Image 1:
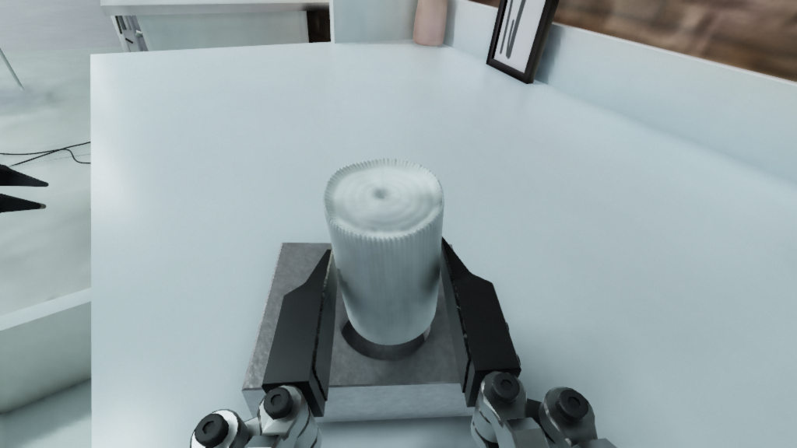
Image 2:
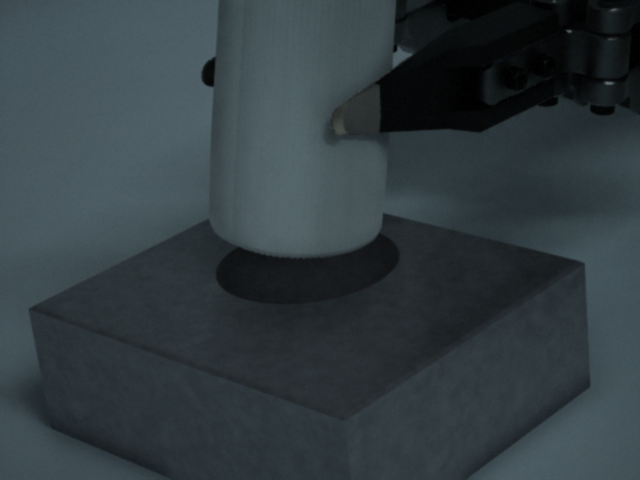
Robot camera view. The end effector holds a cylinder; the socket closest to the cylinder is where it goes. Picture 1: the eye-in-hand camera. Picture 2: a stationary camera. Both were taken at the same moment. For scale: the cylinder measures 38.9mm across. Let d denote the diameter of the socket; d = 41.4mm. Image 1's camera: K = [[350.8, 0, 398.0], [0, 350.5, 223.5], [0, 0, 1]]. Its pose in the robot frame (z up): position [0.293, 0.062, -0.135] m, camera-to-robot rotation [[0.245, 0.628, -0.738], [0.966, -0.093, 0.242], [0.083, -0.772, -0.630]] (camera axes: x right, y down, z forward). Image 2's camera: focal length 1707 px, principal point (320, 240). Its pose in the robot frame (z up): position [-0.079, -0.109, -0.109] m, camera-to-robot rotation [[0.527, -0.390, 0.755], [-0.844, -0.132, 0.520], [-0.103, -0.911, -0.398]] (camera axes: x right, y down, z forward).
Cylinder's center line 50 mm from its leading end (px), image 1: (385, 222)
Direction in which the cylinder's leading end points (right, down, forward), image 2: [-0.06, 0.92, 0.40]
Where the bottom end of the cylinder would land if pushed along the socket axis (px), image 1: (390, 315)
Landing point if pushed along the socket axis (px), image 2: (299, 261)
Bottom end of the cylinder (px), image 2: (295, 228)
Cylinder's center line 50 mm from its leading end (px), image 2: (307, 8)
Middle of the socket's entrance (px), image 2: (307, 262)
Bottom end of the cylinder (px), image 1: (391, 304)
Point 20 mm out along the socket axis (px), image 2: (297, 179)
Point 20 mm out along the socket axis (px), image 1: (388, 286)
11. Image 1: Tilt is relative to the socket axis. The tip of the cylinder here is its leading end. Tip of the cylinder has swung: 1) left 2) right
2
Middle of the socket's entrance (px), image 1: (385, 316)
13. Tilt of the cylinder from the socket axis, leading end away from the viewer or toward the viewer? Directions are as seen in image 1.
Away
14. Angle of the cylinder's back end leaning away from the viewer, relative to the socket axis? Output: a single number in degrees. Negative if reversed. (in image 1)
-7
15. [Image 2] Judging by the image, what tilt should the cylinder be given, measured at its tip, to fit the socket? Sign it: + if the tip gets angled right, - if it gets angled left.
9°
